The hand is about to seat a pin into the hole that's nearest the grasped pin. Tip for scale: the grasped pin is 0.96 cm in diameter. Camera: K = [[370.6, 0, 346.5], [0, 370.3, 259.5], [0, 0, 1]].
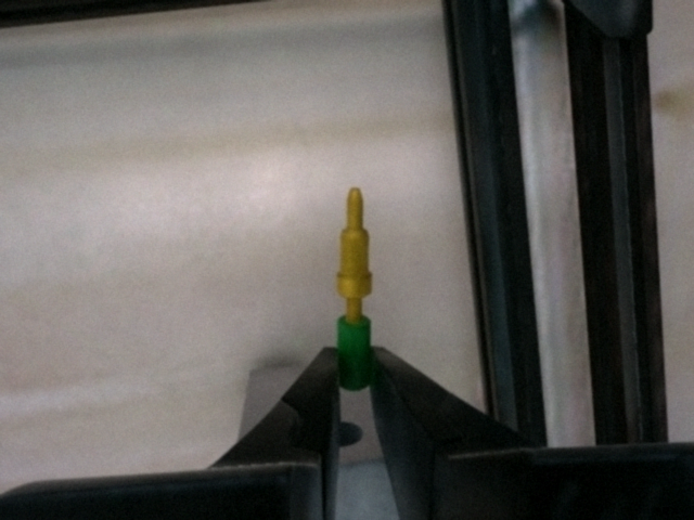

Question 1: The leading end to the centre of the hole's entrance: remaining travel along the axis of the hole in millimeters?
18 mm
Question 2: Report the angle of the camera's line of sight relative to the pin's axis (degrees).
55 degrees
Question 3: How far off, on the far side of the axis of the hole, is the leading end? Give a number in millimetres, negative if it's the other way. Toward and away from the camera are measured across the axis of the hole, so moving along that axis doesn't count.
-3
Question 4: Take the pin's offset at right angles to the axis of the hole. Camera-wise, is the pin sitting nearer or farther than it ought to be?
nearer
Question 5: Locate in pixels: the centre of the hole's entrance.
(340, 433)
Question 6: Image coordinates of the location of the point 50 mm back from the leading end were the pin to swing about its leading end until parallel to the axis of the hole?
(351, 209)
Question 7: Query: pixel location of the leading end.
(353, 382)
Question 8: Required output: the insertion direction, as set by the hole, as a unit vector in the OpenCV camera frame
[0.01, 1.00, 0.09]
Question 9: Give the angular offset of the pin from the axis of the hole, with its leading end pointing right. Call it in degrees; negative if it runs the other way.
-1
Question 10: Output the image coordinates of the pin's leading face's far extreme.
(353, 372)
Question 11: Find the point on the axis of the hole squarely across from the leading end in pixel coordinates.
(339, 377)
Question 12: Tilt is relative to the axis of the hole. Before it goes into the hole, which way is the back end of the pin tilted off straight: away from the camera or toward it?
The back end is tilted 12° toward the camera.
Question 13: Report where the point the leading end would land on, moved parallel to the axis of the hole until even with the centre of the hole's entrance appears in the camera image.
(354, 439)
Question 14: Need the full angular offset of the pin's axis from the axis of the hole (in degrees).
12 degrees
